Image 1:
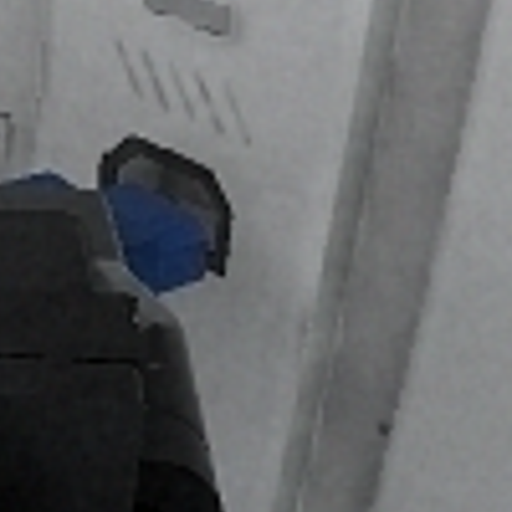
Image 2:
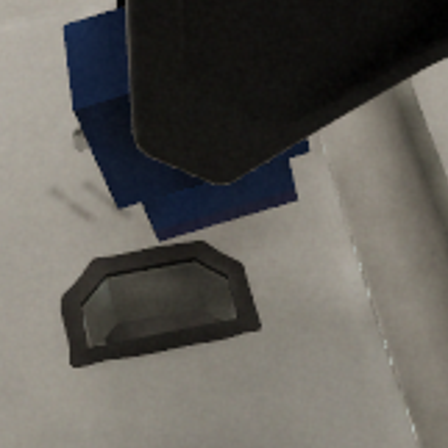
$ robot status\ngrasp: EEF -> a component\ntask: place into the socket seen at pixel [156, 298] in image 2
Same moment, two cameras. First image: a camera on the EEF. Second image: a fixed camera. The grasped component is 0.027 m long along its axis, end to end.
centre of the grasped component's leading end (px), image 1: [162, 226]
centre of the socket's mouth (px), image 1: [163, 200]
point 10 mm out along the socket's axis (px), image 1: [117, 220]
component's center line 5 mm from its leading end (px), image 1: [132, 235]
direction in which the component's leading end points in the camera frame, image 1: [0.76, -0.24, 0.60]
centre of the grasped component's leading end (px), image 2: [221, 194]
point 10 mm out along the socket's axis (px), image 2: [148, 250]
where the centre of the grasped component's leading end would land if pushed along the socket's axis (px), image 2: [224, 259]
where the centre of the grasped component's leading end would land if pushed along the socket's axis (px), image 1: [221, 199]
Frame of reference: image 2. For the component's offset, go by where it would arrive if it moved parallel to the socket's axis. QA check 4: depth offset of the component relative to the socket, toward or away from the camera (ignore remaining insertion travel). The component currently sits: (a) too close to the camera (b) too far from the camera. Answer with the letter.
b
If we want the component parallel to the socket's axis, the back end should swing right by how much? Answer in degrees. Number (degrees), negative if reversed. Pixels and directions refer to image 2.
+10
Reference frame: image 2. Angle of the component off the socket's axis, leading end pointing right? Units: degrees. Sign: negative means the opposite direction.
+10
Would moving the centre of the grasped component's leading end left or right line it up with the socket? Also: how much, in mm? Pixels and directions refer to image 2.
9 mm left
